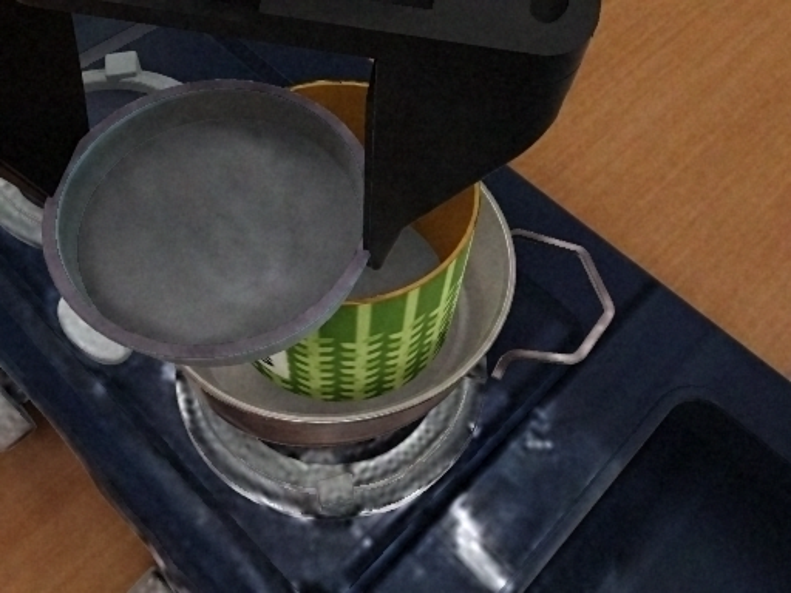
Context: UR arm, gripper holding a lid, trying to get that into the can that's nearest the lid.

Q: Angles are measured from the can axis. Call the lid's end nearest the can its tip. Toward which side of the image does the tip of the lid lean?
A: Right

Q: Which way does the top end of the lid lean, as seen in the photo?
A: Left

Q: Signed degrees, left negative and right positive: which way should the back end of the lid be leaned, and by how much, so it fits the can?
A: +3°

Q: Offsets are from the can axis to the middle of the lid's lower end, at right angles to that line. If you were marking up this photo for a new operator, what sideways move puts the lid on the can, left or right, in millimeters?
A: Right, 25.6 mm

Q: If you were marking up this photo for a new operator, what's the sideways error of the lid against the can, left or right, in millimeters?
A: Left, 25.6 mm

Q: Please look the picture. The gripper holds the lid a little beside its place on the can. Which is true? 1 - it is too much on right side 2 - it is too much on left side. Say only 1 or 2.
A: 2

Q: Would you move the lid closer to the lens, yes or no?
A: No

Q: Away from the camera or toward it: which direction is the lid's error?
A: Toward the camera.

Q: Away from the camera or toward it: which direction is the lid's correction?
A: Away from the camera.

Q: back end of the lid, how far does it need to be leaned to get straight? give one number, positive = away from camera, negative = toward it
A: +2°

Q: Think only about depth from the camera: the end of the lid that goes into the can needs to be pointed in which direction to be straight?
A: Toward the camera

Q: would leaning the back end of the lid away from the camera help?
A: yes
